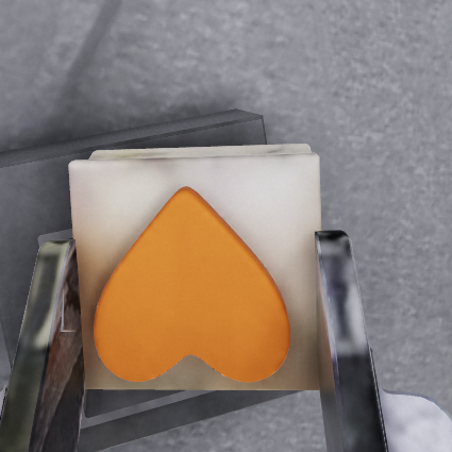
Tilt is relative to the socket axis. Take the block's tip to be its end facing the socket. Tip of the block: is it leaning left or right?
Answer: Right.
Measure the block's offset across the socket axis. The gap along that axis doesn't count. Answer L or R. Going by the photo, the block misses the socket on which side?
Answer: R
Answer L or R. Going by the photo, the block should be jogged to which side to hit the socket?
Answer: L
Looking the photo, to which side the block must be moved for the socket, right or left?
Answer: Left
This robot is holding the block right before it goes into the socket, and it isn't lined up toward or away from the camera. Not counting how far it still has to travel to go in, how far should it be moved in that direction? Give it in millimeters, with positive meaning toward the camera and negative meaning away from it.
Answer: -19 mm
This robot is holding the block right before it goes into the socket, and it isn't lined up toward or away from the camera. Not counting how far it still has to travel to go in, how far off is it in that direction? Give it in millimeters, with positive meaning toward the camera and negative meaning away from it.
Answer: +19 mm
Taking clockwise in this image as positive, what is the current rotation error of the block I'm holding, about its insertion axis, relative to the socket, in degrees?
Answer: +7.0°
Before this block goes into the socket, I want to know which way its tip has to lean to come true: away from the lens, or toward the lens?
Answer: Toward the lens
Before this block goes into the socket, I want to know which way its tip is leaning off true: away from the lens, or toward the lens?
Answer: Away from the lens
